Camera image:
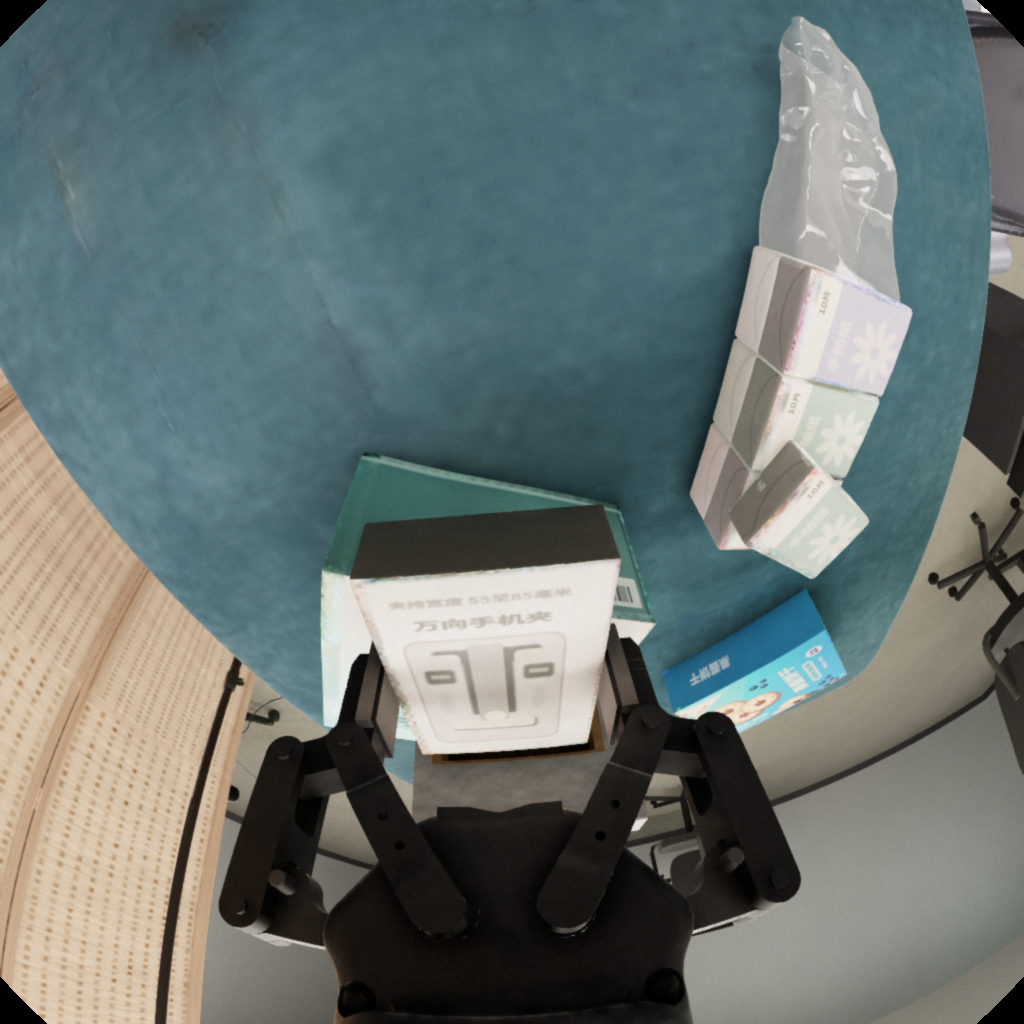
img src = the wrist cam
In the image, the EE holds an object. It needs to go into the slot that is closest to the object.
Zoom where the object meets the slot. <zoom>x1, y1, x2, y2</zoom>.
<zoom>250, 410, 660, 820</zoom>
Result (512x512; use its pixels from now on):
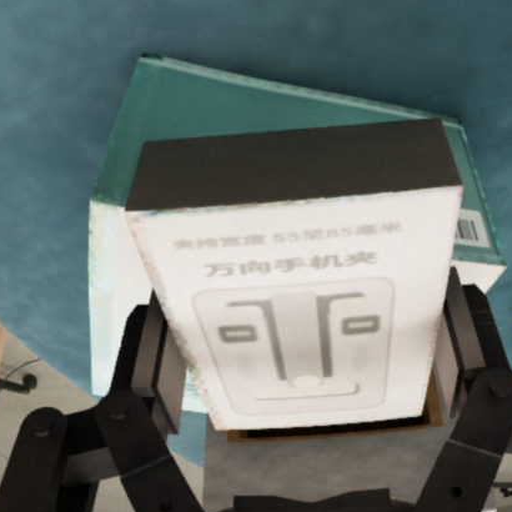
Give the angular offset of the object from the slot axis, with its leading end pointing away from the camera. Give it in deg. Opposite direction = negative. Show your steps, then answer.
If it were straight, the object would be seen about 25° from end-on
It's seen about 26° from end-on
Its rear end leans 26 - 25 = 1° farther from the camera, so its leading end points closer to the camera
Final answer: -1
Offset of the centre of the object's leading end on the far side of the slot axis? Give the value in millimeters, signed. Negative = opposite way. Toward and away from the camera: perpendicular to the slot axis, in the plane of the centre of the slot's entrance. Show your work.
Leading end at (316, 397), slot at (332, 405)
Gap along the axis ≈ 21.3 mm
Pushed straight in, it lands at (320, 419)
Its miss has a component of 12.2 px closer to the camera
Scale that way ≈ 2.33 px/mm
Offset = 12.2 / 2.33 = 5.2 mm
Final answer: -5.2
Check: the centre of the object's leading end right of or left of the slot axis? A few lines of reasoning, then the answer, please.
Leading end at (316, 397), slot at (332, 405)
Gap along the axis ≈ 21.3 mm
Pushed straight in, it lands at (320, 419)
Its miss has a component of 14.1 px left
Scale that way ≈ 2.63 px/mm
Offset = 14.1 / 2.63 = 5.4 mm
Final answer: Left
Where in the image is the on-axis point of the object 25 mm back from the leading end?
(310, 363)
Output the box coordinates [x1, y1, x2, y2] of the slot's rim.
[238, 369, 430, 438]
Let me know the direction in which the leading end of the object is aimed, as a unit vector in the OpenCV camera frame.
[0.06, 0.78, 0.62]
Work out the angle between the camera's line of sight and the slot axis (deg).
24
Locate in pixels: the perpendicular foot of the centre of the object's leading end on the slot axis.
(329, 381)
